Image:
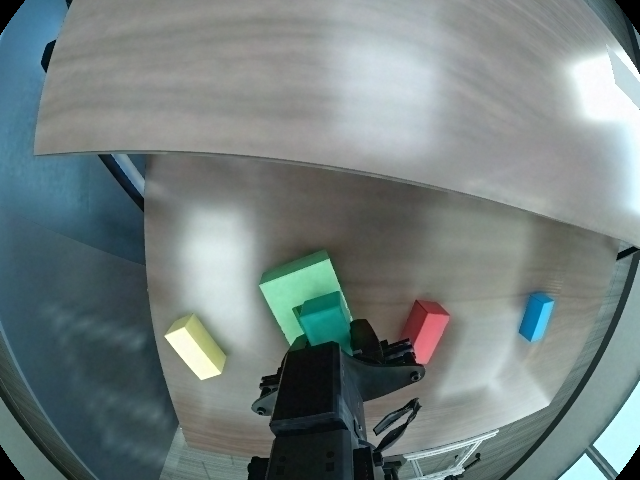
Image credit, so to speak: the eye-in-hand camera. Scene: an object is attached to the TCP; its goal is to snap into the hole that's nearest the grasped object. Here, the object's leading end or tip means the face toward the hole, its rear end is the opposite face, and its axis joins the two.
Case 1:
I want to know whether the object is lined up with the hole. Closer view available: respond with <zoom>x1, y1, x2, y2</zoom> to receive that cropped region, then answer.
<zoom>280, 250, 420, 390</zoom>
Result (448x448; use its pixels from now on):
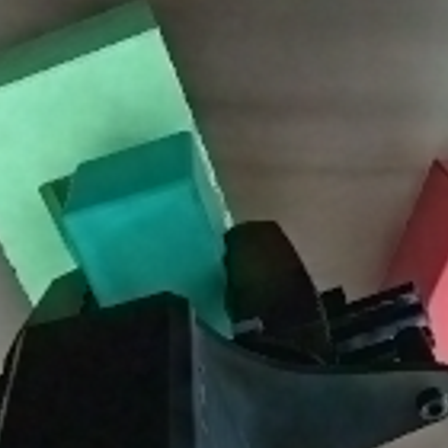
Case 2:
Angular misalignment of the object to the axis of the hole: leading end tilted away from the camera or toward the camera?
Away
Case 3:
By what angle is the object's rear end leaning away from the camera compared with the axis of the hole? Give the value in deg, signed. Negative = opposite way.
-6
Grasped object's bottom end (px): (173, 251)
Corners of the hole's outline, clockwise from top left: (36, 186), (146, 146), (219, 320), (121, 354)
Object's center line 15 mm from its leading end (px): (173, 282)
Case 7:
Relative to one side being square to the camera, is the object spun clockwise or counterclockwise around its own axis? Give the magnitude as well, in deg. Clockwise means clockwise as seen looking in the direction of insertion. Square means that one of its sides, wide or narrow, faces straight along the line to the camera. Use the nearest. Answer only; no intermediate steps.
Counterclockwise, 20 deg
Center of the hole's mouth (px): (133, 258)
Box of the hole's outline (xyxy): [36, 146, 219, 354]
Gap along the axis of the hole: 17 mm
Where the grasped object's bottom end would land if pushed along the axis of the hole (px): (165, 217)
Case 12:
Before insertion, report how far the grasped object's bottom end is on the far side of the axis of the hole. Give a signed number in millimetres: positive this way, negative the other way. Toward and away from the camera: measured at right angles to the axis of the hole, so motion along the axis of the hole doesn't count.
-11
